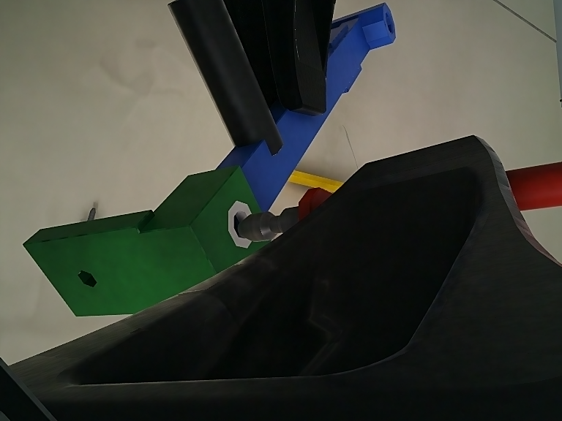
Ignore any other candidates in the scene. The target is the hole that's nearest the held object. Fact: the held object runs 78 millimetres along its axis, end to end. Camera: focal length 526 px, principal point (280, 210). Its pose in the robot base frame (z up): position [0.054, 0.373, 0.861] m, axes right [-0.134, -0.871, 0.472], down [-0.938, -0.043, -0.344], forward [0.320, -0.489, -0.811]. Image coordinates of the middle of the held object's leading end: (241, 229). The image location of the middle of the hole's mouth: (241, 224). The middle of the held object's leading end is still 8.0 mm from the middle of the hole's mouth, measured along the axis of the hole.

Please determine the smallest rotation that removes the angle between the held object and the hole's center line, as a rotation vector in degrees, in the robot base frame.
[6, 0, 1]

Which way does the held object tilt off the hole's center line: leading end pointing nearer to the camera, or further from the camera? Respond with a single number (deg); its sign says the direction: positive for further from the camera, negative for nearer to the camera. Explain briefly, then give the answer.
If it were straight, the held object would be seen about 56° from end-on
It's seen about 49° from end-on
Its tail end leans 56 - 49 = 7° nearer to the camera, so its leading end points further from the camera
Answer: 7

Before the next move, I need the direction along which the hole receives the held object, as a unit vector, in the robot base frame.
[0.16, 0.50, -0.85]

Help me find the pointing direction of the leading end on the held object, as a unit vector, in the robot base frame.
[0.17, 0.40, -0.90]

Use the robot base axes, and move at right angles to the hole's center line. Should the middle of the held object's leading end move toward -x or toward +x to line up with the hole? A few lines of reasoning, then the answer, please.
Move toward the bottom of the picture ≈ -1.1 mm, along [-0.95, -0.15, -0.26]
Move further from the camera ≈ 11.9 mm, along [0.25, -0.85, -0.46]
x: -1.1 × -0.95 + 11.9 × 0.25 = 4.0 mm
Answer: +x

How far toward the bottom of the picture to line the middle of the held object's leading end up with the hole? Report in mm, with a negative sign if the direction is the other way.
-1.1

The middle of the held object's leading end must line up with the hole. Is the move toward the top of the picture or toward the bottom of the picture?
Up

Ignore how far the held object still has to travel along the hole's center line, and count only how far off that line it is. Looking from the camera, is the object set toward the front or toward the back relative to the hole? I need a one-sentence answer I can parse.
It is set toward the front.

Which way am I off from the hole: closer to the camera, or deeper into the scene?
Closer to the camera.
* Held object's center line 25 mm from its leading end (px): (343, 215)
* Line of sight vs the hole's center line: 56°
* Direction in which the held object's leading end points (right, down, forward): [-0.80, 0.13, 0.59]
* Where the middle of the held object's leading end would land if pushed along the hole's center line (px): (212, 233)
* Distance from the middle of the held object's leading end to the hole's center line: 12.0 mm
